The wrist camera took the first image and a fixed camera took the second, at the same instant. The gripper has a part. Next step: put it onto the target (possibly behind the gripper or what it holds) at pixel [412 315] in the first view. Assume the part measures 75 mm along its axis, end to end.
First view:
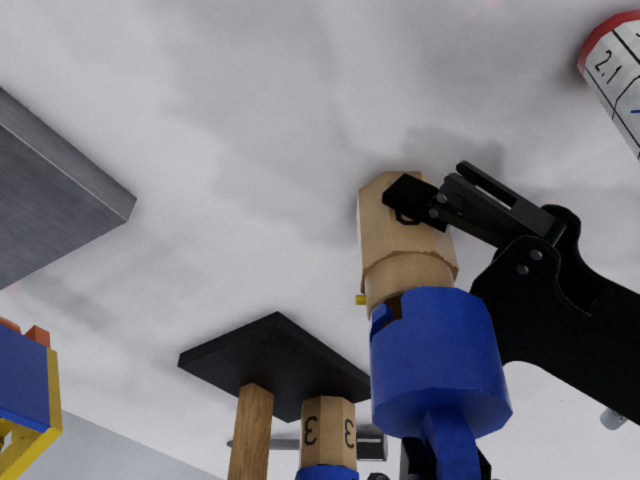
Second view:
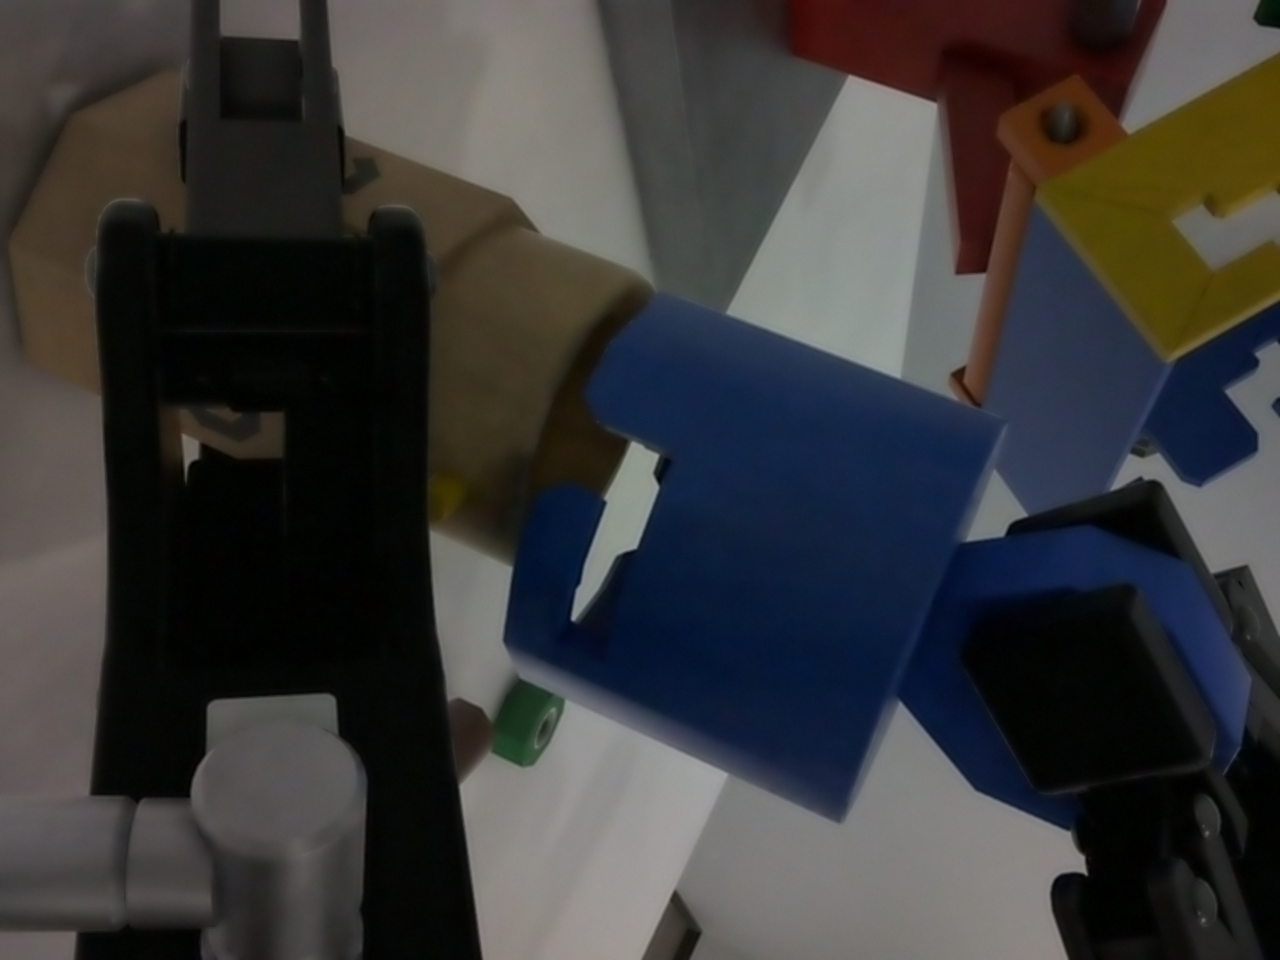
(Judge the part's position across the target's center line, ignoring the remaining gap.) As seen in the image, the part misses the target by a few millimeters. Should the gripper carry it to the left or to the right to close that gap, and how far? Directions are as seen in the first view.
To the left, 6 mm
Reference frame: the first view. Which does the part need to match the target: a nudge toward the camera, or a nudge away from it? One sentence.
It needs a nudge away from the camera.
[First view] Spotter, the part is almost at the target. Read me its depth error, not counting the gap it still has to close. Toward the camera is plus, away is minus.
+2 mm
